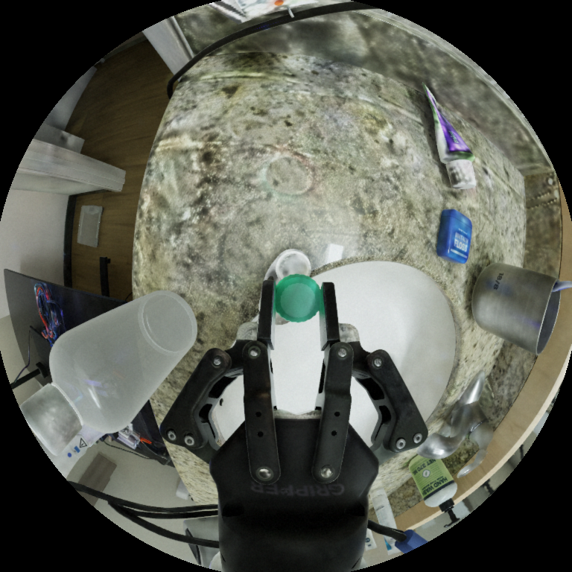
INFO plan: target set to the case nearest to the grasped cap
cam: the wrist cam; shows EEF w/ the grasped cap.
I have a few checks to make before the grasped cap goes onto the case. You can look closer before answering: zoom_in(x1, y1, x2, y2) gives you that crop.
zoom_in(240, 210, 360, 330)
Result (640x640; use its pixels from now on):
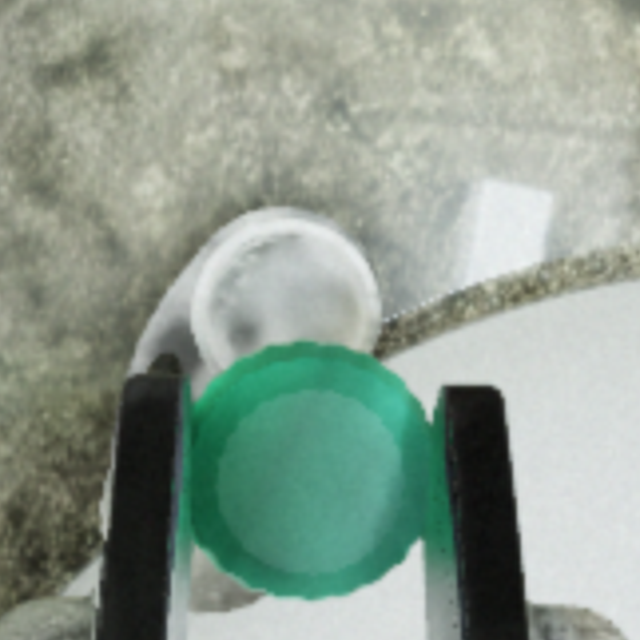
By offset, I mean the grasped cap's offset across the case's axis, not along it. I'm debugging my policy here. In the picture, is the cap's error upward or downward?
Downward
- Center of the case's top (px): [286, 313]
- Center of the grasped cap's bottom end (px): [306, 466]
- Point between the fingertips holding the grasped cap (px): [310, 419]
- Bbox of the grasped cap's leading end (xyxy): [177, 337, 433, 589]
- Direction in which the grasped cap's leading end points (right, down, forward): [0.00, -0.14, 0.99]
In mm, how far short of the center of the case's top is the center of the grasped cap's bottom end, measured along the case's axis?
Unclear when looking along the axis: about 11 to 27 mm. A look from the side would help.
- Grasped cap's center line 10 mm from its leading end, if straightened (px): [311, 488]
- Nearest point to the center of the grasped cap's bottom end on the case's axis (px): [294, 335]
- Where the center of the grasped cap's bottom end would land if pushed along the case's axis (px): [296, 426]
